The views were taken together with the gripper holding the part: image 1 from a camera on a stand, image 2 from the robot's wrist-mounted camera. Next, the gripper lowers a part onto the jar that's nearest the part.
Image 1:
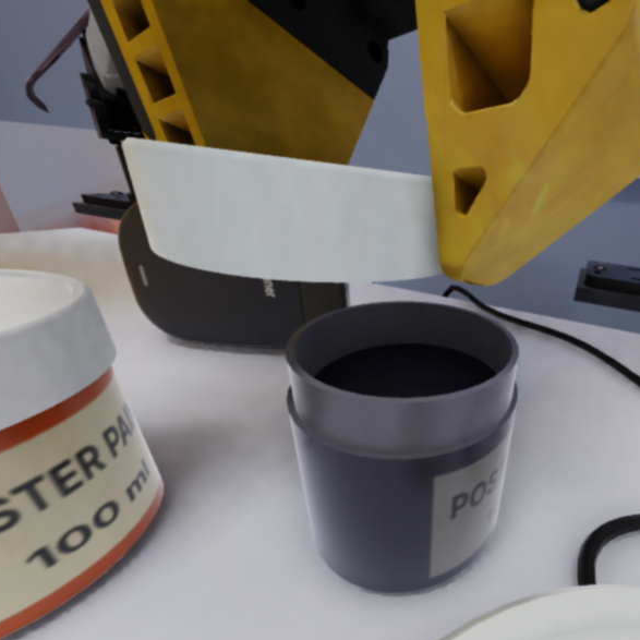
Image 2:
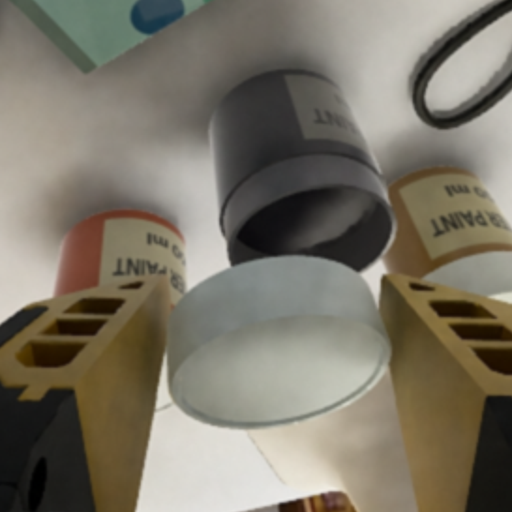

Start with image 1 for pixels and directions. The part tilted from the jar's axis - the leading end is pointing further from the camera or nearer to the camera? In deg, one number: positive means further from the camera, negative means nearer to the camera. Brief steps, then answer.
If it were straight, the part would be seen about 78° from end-on
It's seen about 79° from end-on
Its back end leans 79 - 78 = 1° further from the camera, so its leading end points nearer to the camera
Final answer: -1
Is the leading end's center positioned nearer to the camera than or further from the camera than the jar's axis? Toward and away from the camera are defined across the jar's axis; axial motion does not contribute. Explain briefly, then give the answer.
Image 1: leading end at (332, 247), jar at (409, 337)
Image 2: leading end at (270, 320), jar at (312, 243)
Let g be the gap along the axis, d the offset away from image 1's camera, and s the offset to the right in image 1
s ≈ -14.6 mm
In image 1 it looks 18.2 mm out along the axis: 0.9 g + 0.43 d + 0.04 s = 18.2
In image 2 it looks 16.1 mm out along the axis: 0.82 g - 0.47 d - 0.32 s = 16.1
Solving: g = 17.7 mm, d = 6.6 mm
Final answer: Further
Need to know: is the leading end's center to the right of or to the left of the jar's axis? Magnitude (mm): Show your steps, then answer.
Leading end at (332, 247), jar at (409, 337)
Gap along the axis ≈ 17.7 mm
Pushed straight on, it lands at (340, 327)
Its miss has a component of 68.5 px to the left
Scale that way ≈ 4.68 px/mm
Offset = 68.5 / 4.68 = 14.6 mm
Final answer: 14.6 mm left
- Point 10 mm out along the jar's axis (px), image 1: (409, 294)
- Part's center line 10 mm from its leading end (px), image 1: (328, 193)
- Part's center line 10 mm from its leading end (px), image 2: (277, 357)
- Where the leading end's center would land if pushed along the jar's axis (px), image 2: (260, 262)
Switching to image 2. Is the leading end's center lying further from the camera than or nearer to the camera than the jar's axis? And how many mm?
3.7 mm further
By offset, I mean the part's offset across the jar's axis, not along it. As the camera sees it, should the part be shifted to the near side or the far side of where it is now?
the near side
